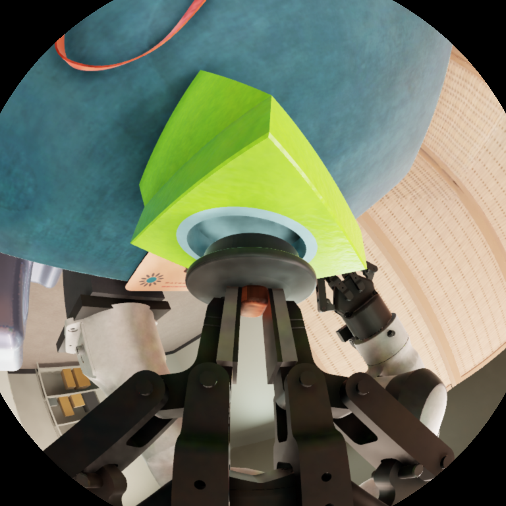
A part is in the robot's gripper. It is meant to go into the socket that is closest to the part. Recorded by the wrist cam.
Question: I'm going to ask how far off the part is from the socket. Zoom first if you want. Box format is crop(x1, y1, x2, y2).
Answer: crop(200, 150, 440, 390)
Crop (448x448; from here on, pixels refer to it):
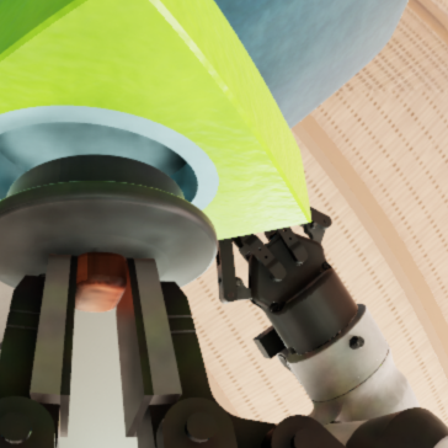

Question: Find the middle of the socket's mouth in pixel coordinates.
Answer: (84, 188)

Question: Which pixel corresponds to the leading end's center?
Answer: (95, 212)

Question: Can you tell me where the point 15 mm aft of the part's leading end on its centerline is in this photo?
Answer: (94, 262)

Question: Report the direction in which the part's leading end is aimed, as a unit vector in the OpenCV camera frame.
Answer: [0.01, -0.82, 0.58]

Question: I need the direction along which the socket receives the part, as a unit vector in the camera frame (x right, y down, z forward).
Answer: [0.09, -0.90, 0.42]

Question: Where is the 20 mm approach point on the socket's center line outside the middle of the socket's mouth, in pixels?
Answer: (76, 256)

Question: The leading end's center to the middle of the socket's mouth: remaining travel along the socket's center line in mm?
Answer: 7.0 mm

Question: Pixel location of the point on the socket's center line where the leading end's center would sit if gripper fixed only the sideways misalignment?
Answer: (82, 211)

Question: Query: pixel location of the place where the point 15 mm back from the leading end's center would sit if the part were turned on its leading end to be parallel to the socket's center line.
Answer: (90, 265)

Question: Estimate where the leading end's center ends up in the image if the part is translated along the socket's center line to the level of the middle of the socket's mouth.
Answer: (97, 189)

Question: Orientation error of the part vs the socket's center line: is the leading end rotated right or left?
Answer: left

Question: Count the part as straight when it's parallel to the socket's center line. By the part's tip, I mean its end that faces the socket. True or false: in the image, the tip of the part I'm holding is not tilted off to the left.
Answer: False

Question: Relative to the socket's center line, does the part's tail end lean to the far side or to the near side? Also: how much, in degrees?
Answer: 10 deg to the near side

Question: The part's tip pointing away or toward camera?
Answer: away

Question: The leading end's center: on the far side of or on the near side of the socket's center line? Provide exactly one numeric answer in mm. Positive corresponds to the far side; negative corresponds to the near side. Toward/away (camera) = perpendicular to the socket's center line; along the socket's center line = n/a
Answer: -0.3
